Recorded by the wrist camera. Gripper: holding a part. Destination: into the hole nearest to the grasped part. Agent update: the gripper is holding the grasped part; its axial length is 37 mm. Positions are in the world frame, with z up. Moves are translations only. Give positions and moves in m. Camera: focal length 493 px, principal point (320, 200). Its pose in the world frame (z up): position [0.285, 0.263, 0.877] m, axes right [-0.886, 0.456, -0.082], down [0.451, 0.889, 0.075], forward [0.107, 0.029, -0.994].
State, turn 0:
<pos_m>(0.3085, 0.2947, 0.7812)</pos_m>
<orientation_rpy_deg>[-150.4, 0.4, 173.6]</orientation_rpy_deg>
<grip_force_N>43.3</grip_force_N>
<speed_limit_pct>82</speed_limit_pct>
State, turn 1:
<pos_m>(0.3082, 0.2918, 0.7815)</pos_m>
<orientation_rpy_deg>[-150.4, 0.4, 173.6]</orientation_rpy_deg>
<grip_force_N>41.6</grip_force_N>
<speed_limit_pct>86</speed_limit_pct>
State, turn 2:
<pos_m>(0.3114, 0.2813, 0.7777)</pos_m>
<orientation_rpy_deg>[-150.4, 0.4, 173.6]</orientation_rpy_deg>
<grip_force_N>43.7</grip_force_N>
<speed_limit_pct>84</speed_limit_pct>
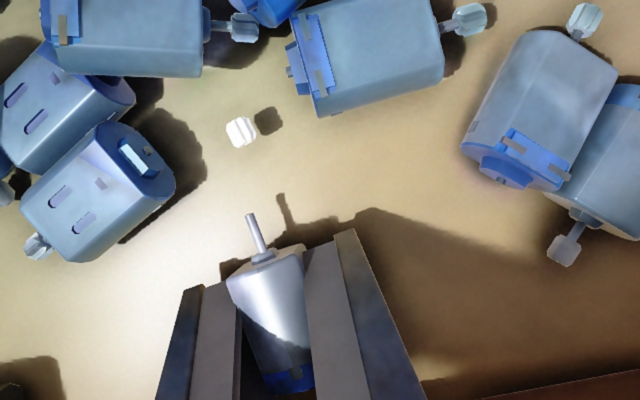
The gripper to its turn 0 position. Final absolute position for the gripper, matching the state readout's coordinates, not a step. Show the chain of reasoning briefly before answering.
Now at (0.3114, 0.2813, 0.7777)
Move by (-0.0029, 0.0134, 0.0035)
x: 0.3114 - 0.0029 = 0.3085
y: 0.2813 + 0.0134 = 0.2947
z: 0.7777 + 0.0035 = 0.7812
So: (0.3085, 0.2947, 0.7812)
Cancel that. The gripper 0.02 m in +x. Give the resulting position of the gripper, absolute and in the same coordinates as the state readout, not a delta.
(0.3314, 0.2813, 0.7777)
